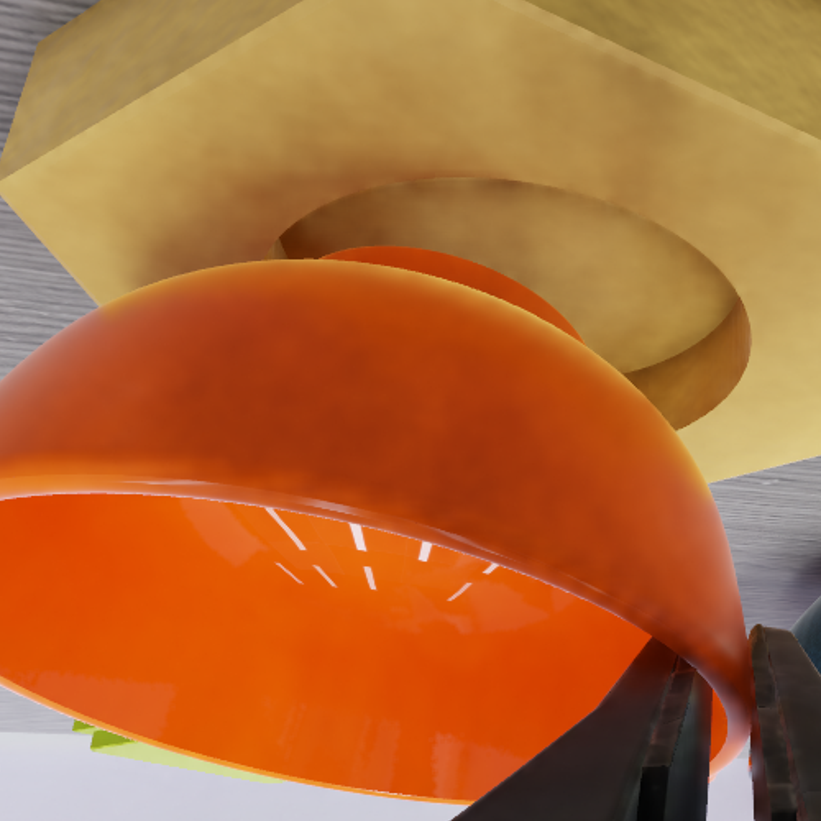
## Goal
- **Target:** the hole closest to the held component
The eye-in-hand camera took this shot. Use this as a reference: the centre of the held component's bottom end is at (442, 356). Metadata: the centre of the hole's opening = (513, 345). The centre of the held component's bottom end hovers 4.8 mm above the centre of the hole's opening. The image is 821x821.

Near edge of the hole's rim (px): (537, 183)
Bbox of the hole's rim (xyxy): [258, 177, 751, 455]
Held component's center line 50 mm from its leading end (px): (365, 634)
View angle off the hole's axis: 57°
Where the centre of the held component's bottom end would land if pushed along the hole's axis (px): (445, 332)
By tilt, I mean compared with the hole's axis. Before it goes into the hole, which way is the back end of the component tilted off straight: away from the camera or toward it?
The back end is tilted 5° toward the camera.
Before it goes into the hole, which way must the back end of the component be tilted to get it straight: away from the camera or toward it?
The back end must be tilted 5° away from the camera.
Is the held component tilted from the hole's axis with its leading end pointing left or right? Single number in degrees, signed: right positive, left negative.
7
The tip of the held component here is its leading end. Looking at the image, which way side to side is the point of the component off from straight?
Right
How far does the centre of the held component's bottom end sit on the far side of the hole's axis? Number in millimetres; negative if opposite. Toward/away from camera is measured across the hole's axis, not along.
-1
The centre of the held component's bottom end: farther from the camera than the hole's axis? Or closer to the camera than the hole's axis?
Closer
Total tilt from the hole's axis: 9°
